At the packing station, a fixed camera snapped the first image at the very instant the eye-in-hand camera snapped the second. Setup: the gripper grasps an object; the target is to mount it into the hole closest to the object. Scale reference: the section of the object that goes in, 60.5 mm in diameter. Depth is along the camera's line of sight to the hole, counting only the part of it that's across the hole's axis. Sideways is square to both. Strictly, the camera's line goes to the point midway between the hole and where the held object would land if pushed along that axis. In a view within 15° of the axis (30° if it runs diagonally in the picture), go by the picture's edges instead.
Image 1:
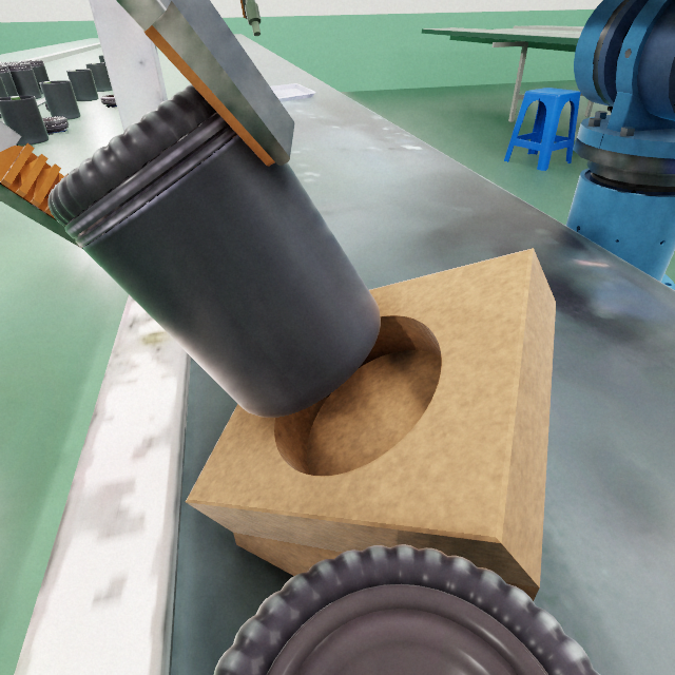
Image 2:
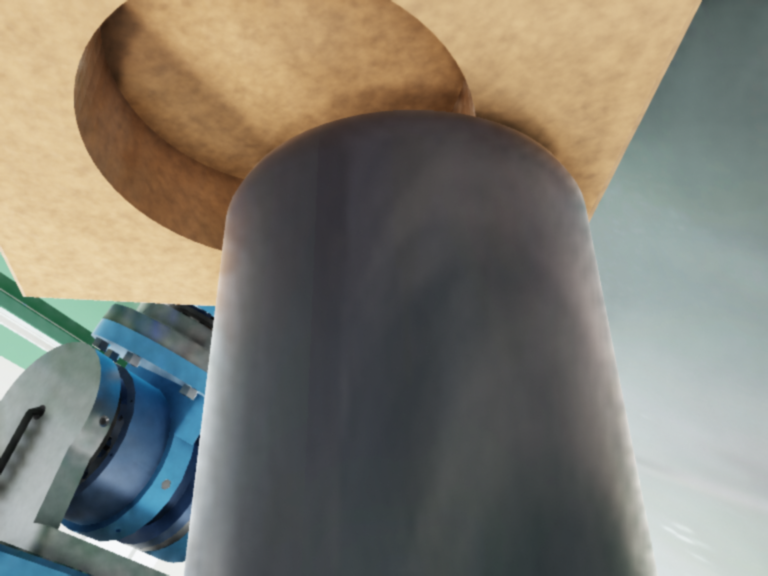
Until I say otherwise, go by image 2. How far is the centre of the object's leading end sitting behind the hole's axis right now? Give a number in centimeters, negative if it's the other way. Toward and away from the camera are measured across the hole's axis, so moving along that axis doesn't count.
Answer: 1.5
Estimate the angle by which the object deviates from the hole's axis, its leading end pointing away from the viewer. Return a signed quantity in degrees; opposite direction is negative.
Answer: -5
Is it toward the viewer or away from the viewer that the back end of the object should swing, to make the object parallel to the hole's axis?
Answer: Toward
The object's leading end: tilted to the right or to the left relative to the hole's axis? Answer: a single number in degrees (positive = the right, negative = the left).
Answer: -1
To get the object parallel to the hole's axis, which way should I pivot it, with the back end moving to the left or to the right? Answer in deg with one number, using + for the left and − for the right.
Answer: 1
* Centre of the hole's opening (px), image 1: (351, 386)
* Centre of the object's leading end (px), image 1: (311, 356)
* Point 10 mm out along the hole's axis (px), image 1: (334, 367)
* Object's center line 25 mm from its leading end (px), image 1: (270, 305)
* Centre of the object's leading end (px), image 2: (404, 221)
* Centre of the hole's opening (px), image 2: (280, 143)
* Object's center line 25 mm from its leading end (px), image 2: (409, 352)
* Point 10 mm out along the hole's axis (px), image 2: (275, 191)
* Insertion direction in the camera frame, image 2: [-0.01, -0.82, 0.57]
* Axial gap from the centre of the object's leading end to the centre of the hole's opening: 0.3 cm
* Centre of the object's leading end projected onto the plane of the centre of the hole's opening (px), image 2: (404, 209)
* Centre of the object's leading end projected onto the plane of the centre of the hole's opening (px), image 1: (316, 360)
